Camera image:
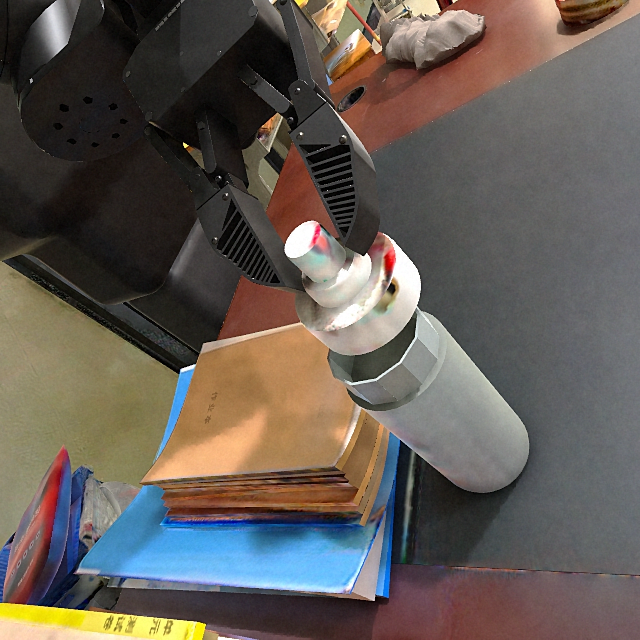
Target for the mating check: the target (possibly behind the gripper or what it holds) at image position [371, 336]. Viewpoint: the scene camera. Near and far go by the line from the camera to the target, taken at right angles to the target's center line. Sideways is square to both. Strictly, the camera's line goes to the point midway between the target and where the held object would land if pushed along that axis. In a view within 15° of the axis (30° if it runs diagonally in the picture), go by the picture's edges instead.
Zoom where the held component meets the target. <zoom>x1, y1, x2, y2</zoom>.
<zoom>240, 150, 500, 410</zoom>
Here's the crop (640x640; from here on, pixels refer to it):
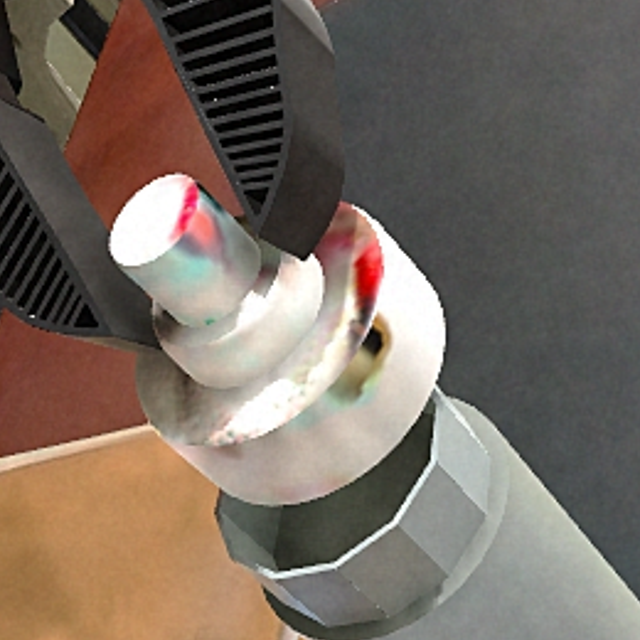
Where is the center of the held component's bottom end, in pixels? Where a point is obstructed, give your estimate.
(310, 373)
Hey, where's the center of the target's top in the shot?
(323, 459)
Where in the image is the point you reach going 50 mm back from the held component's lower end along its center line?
(169, 235)
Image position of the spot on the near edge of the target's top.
(388, 530)
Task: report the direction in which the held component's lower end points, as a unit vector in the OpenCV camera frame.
[0.58, 0.48, 0.66]
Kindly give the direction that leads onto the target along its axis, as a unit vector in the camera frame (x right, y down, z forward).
[0.60, 0.56, 0.57]
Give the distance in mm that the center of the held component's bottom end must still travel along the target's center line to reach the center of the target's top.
6.8 mm
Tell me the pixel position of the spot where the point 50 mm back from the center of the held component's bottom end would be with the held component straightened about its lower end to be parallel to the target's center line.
(163, 218)
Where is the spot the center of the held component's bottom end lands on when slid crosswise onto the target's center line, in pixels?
(304, 441)
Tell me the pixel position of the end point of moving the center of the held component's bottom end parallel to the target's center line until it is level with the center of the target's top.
(327, 392)
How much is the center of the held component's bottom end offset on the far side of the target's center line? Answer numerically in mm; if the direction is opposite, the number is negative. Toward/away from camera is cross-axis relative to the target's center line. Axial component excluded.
14.9
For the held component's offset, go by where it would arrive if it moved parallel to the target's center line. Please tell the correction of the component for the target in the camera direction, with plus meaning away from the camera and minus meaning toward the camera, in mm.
-14.9 mm
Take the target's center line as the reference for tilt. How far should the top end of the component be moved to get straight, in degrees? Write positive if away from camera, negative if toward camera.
+7°
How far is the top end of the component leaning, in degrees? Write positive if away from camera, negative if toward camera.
-7°
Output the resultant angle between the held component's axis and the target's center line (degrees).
7 degrees
